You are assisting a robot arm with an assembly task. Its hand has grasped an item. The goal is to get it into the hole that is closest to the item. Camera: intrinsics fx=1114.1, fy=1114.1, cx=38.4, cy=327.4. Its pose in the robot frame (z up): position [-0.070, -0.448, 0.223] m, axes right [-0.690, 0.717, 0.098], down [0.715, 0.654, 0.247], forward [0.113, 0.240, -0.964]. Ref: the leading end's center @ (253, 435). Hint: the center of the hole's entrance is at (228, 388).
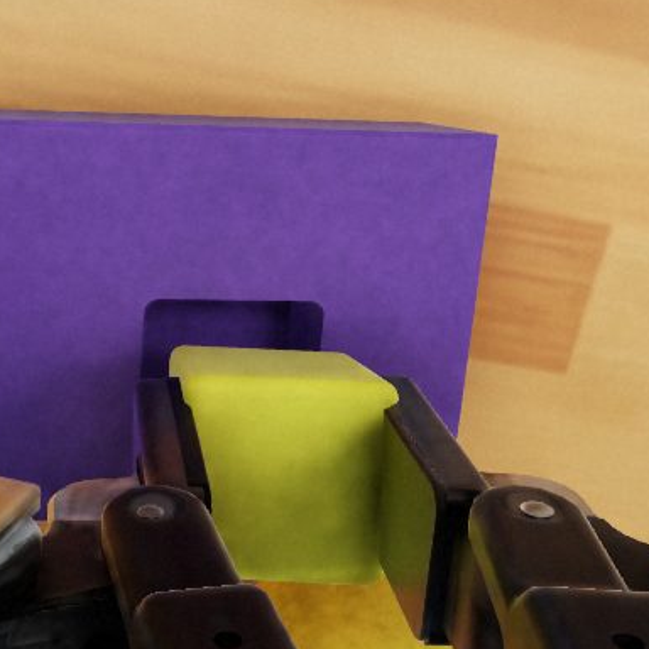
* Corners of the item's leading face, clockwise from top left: (170, 343), (349, 352), (336, 524), (160, 516)
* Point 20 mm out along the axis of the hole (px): (263, 428)
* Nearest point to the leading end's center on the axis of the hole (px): (239, 400)
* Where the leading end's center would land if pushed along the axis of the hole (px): (242, 421)
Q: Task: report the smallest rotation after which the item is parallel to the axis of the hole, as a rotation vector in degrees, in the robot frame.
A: [-10, 0, 0]
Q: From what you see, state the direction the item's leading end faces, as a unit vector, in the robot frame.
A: [-0.01, 0.17, -0.98]
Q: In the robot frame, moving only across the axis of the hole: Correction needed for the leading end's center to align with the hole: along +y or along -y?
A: -y
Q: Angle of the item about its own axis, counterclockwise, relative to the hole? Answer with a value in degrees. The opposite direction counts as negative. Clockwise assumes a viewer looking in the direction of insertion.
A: 0
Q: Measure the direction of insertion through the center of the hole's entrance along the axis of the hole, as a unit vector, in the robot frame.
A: [0.00, 0.00, -1.00]
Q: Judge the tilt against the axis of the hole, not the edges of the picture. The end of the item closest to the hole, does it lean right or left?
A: It leans right.
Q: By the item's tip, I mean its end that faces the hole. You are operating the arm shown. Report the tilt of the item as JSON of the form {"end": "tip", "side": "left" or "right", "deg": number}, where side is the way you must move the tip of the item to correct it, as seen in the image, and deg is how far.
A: {"end": "tip", "side": "left", "deg": 8}
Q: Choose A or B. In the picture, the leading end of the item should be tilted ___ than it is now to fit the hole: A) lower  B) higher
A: B
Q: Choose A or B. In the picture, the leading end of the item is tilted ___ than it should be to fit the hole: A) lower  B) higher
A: A
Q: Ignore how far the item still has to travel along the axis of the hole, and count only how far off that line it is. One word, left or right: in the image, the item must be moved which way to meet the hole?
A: left
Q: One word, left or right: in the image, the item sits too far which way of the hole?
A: right
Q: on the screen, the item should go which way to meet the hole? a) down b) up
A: b
